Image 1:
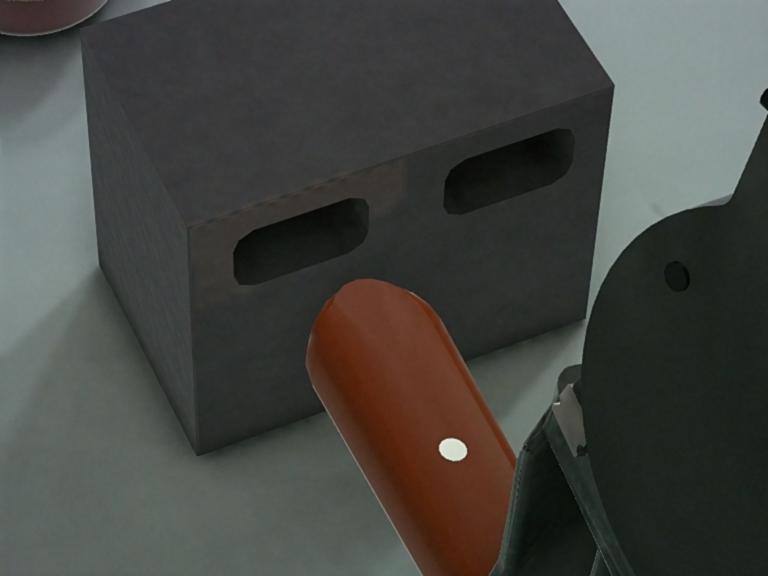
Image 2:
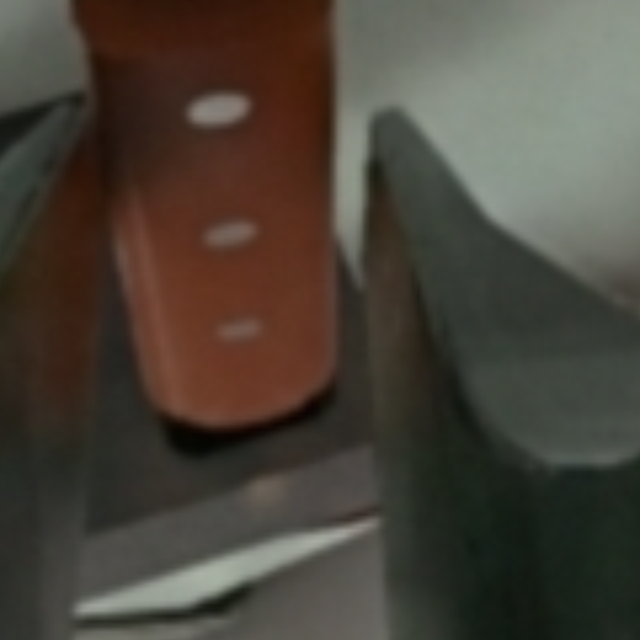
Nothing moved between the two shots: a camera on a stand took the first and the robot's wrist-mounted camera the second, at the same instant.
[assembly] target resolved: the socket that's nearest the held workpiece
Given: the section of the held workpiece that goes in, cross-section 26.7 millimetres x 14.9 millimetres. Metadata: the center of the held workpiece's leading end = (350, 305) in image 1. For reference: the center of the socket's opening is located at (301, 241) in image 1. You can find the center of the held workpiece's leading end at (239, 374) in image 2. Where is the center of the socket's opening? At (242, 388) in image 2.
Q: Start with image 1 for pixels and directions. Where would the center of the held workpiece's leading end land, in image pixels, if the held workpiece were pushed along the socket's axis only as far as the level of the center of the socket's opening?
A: (306, 228)
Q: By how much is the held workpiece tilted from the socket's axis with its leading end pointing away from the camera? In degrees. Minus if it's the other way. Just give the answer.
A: -1
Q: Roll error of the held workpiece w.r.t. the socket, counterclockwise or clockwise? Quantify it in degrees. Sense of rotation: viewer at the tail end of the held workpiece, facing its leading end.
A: Clockwise, 9°
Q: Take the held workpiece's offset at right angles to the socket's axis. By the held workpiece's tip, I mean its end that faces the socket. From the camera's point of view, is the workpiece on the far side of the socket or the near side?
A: The near side
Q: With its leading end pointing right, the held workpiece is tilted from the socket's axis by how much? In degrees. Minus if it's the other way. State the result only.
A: 0
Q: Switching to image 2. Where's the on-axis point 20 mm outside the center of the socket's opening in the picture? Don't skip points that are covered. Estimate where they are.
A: (239, 352)
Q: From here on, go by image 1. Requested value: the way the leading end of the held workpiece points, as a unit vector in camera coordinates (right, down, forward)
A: [-0.41, -0.73, 0.55]
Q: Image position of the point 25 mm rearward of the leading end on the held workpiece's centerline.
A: (404, 402)
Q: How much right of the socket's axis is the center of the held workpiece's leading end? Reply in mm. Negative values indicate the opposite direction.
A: 2.2
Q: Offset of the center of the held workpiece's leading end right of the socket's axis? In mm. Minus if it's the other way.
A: 2.2
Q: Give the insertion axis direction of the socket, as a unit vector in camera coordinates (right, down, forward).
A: [-0.42, -0.72, 0.56]
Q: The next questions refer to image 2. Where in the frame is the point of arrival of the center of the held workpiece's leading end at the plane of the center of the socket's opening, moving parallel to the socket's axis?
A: (243, 410)
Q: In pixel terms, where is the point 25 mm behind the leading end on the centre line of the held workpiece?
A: (233, 319)
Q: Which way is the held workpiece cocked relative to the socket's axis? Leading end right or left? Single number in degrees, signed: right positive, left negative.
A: 0
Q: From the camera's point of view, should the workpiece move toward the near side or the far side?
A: Toward the far side.
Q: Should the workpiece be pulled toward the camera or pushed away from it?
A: pushed
